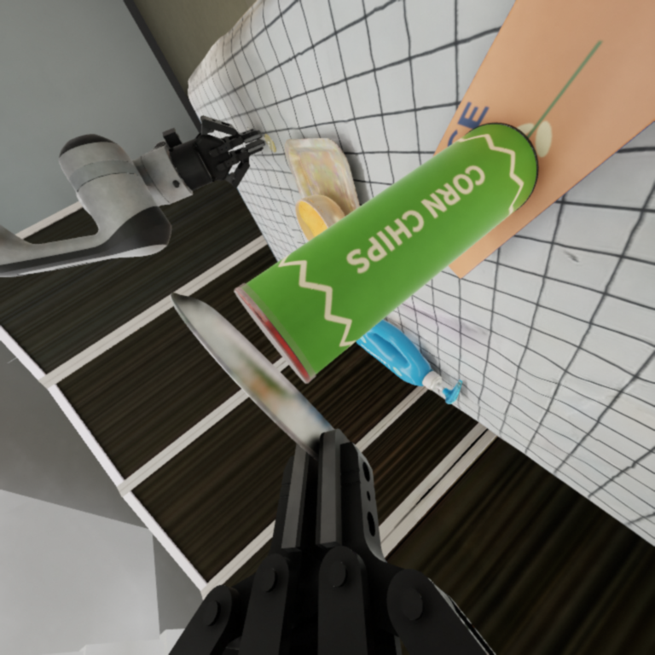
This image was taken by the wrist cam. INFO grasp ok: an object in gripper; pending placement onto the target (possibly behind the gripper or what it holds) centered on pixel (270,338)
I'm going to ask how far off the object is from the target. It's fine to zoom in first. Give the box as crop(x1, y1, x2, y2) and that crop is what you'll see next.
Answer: crop(120, 180, 410, 470)
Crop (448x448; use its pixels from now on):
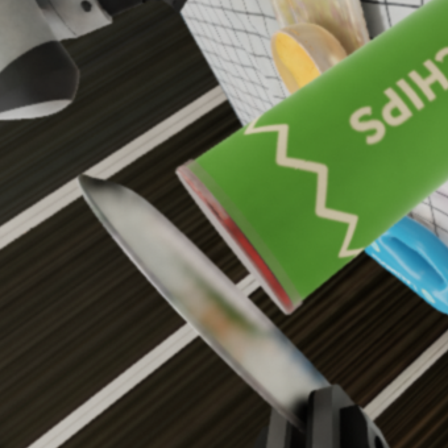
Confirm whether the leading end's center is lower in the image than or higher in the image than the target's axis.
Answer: Lower
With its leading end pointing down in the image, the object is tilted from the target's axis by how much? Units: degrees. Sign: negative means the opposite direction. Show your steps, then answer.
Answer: Leading end at x=242, y=296
10 mm back along its center line: x=223, y=314
If it were straight, that would be at x=221, y=312
The difference has a component of 2.9 px down in the image
At about 2.62 px/mm, that's 2.9 / 2.62 = 1.1 mm
Its rear end leans asin(1.1 / 10) = 6° that way, so its leading end points up in the image
=> -6
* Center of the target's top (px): x=231, y=245
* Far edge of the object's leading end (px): x=241, y=289
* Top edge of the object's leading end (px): x=136, y=189
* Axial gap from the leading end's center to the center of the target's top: 8.4 mm
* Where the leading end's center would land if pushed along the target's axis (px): x=260, y=282
